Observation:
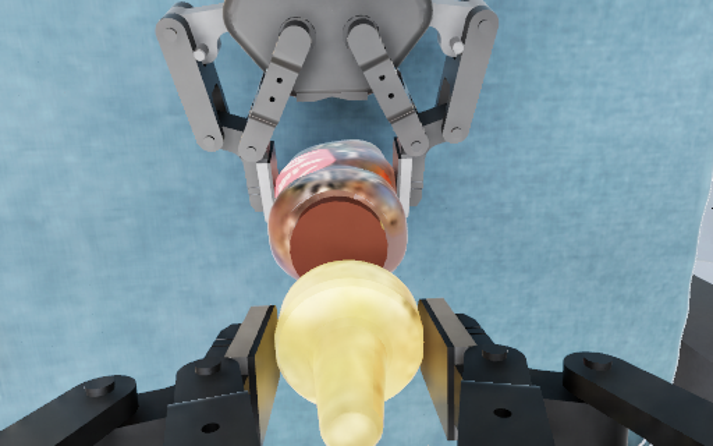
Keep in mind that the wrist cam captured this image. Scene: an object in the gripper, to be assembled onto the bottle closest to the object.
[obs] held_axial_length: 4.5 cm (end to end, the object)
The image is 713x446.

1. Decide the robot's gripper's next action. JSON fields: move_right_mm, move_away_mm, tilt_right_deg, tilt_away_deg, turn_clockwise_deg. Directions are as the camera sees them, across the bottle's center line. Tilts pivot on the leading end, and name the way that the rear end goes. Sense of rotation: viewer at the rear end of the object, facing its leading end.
{"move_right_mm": -1.8, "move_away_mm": -9.9, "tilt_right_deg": 1, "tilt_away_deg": -1, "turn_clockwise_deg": 0}

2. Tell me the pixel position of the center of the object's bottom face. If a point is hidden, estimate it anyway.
x=348, y=323

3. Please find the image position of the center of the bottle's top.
x=338, y=249

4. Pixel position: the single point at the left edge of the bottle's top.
x=289, y=252

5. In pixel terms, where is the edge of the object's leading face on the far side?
x=352, y=383

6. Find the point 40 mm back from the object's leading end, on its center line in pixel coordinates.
x=352, y=411

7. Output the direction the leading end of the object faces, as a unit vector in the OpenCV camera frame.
[-0.03, -0.29, 0.96]

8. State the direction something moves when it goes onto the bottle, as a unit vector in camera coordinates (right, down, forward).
[-0.05, -0.27, 0.96]

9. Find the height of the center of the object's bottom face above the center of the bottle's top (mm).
40.3 mm

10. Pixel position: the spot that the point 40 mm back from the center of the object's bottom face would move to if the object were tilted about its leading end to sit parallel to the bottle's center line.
x=354, y=407

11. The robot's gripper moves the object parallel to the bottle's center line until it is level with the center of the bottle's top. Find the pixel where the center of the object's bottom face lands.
x=345, y=274
